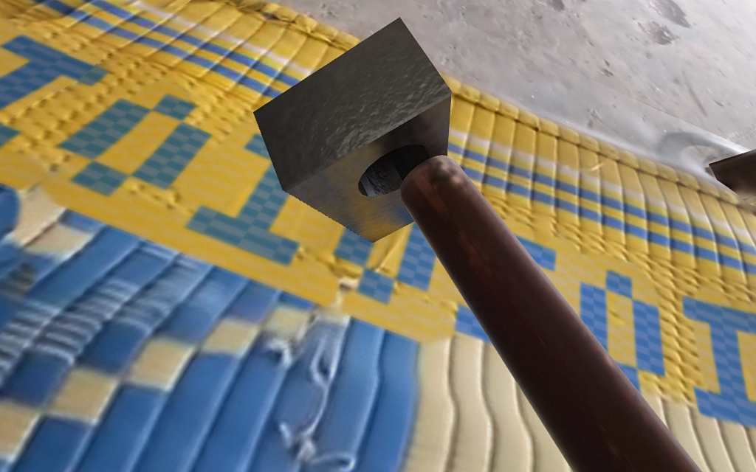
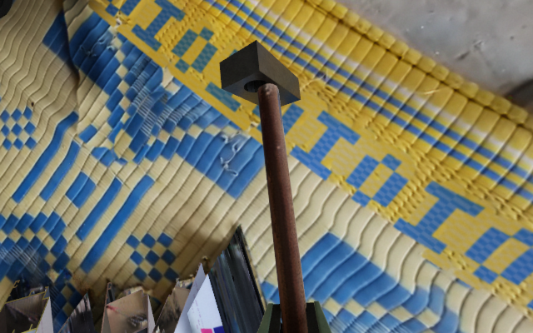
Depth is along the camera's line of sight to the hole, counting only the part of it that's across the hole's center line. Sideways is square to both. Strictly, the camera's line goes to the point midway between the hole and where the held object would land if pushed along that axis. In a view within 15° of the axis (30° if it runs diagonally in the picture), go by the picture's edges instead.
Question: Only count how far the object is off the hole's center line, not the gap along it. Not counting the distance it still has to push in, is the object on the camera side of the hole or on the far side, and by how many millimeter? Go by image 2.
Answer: On the far side, 1.2 mm.

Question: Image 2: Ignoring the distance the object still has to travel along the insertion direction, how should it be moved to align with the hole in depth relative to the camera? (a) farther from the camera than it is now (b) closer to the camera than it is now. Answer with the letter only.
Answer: b

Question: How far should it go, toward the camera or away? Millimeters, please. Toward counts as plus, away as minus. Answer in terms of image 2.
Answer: +1.2 mm

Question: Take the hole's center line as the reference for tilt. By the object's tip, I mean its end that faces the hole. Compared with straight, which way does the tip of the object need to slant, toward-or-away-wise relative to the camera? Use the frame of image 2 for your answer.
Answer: Toward the camera

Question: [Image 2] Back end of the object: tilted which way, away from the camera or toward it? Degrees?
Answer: Toward the camera, 6°

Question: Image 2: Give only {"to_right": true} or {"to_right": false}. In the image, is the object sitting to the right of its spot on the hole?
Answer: {"to_right": true}

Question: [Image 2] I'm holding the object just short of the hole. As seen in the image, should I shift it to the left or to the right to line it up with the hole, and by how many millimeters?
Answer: To the left, 11.2 mm
